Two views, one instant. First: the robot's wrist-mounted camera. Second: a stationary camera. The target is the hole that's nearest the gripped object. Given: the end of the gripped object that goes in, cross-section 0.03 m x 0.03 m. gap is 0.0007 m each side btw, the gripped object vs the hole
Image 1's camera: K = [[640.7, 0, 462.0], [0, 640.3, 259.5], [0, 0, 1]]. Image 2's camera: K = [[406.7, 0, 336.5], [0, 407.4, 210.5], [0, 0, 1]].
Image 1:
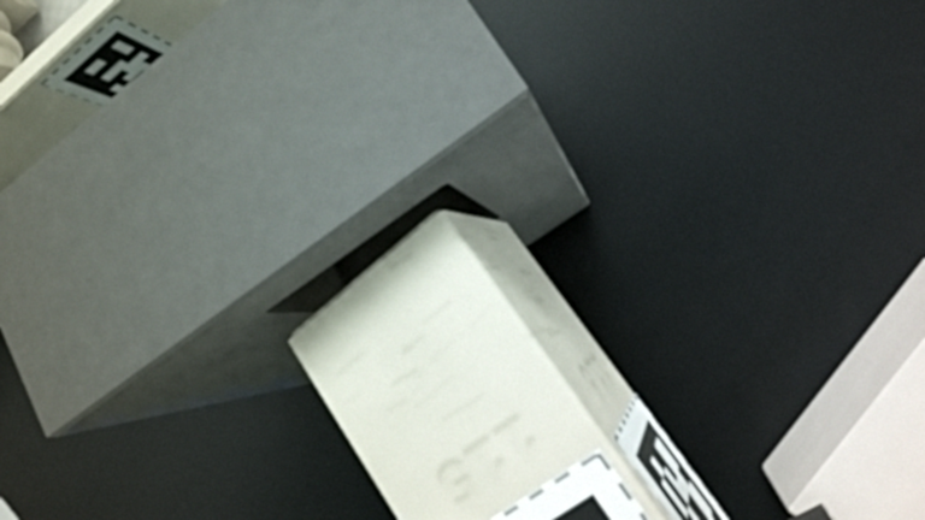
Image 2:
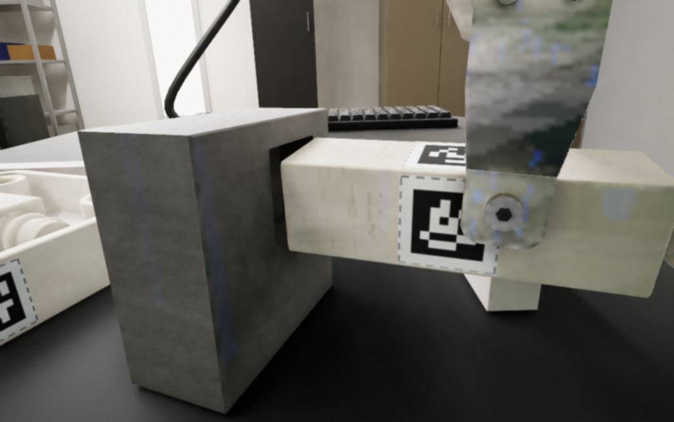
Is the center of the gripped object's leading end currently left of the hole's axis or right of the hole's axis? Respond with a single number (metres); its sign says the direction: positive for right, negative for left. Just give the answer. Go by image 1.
0.000
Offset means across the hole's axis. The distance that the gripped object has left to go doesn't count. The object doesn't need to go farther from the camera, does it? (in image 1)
No, it doesn't.
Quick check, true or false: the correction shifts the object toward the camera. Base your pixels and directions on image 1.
True
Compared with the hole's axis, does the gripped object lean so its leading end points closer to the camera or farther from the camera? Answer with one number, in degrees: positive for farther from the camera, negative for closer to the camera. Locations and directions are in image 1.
0
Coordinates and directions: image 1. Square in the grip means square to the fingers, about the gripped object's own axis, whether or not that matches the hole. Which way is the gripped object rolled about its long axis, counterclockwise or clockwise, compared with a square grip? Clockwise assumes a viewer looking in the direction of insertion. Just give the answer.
Counterclockwise
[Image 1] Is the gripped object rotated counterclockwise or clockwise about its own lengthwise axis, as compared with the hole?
Counterclockwise
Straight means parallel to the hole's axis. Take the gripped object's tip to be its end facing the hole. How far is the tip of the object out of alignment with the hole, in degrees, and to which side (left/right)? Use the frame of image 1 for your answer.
4 degrees, left
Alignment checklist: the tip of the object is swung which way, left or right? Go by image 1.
left
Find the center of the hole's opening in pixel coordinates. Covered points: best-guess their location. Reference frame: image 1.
x=396, y=259
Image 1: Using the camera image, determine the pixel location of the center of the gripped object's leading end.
x=405, y=273
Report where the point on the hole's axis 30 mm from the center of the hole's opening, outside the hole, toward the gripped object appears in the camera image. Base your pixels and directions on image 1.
x=497, y=429
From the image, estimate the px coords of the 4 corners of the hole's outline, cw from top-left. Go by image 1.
x=263, y=312, x=447, y=182, x=500, y=216, x=361, y=312
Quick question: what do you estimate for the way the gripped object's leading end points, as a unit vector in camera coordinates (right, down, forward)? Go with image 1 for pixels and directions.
[-0.57, -0.80, 0.21]
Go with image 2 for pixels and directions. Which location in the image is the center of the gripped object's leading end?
x=302, y=191
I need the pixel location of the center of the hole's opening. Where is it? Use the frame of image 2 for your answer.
x=295, y=187
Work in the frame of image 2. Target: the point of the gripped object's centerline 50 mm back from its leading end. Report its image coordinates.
x=454, y=204
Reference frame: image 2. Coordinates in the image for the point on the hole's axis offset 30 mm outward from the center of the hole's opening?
x=380, y=194
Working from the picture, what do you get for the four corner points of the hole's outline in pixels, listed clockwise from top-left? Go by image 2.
x=268, y=149, x=313, y=135, x=316, y=216, x=275, y=247
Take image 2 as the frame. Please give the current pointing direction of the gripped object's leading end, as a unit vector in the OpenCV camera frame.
[-0.95, -0.09, 0.29]
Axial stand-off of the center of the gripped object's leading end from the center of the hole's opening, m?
0.002 m
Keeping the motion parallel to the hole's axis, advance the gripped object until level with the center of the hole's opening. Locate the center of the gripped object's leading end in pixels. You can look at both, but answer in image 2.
x=295, y=190
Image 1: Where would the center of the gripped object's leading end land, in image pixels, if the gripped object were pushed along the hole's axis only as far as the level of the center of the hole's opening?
x=397, y=260
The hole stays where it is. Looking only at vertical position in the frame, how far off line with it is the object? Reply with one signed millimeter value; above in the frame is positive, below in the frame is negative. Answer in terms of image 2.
-1 mm
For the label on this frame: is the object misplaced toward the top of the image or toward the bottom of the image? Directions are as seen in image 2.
Bottom
